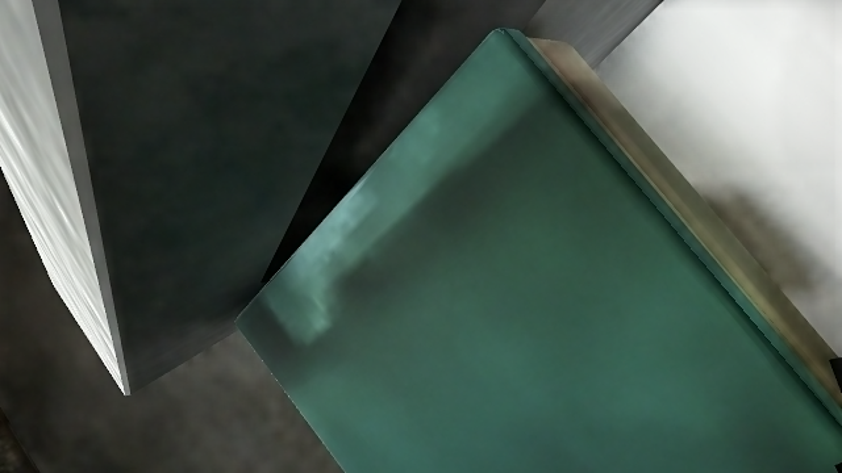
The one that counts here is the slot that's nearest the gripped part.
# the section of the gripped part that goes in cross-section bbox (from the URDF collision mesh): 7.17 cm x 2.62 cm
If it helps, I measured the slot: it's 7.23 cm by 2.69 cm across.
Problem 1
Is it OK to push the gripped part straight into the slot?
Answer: Not yet. Twist the gripped part 14° anticlockwise, as seen from its back end. Shift the gripped part 8.0 mm to the right and 14.6 mm nearer to the camera. Then guide it straight in.

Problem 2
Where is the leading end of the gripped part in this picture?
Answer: (371, 196)

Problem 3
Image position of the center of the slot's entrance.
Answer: (395, 139)

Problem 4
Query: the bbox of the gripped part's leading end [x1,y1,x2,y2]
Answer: [229, 17, 558, 322]

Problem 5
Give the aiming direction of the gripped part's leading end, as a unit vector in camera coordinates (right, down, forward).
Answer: [-0.62, -0.78, 0.07]

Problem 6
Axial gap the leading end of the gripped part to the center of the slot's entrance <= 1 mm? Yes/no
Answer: Yes

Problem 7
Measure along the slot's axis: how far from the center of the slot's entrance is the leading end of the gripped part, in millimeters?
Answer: 0.6 mm

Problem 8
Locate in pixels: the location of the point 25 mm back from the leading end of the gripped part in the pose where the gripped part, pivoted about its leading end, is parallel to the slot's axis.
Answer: (463, 317)

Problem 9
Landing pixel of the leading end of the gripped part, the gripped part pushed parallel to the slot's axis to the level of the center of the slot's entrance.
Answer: (369, 193)

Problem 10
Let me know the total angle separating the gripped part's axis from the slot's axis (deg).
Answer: 2
